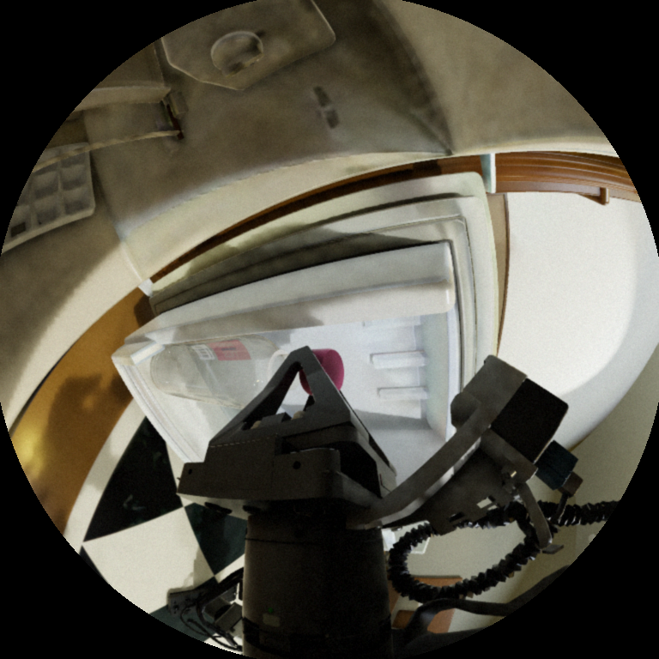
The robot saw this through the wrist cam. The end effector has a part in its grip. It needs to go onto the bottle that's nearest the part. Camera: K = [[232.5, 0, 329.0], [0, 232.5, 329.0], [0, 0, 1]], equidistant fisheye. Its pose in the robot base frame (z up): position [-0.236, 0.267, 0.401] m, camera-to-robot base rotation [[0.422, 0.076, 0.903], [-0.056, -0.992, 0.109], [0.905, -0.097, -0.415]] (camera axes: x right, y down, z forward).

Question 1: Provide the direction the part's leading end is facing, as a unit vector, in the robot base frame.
[0.11, -0.01, -0.99]
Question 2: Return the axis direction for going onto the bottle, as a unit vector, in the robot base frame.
[0.00, 0.00, -1.00]
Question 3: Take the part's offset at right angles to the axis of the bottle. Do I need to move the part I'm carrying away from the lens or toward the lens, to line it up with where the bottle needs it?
I need to move it toward the lens.
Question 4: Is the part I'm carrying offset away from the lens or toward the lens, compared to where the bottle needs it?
It's offset away from the lens.
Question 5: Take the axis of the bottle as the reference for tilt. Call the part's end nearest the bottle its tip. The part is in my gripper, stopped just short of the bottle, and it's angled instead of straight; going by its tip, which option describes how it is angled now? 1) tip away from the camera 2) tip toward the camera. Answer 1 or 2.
1
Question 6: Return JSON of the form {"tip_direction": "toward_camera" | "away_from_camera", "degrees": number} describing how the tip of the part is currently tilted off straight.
{"tip_direction": "away_from_camera", "degrees": 6}
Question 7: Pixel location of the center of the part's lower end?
[312, 372]
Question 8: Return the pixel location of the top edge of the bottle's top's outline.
[292, 353]
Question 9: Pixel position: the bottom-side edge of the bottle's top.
[292, 390]
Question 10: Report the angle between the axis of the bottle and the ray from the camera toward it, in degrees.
56 degrees
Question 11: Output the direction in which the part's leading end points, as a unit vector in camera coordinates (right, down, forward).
[-0.85, 0.11, 0.51]
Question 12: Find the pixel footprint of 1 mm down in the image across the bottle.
1.4
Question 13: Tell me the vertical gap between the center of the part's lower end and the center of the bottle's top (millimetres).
15 mm
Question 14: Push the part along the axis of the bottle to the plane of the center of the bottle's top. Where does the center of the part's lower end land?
[293, 372]
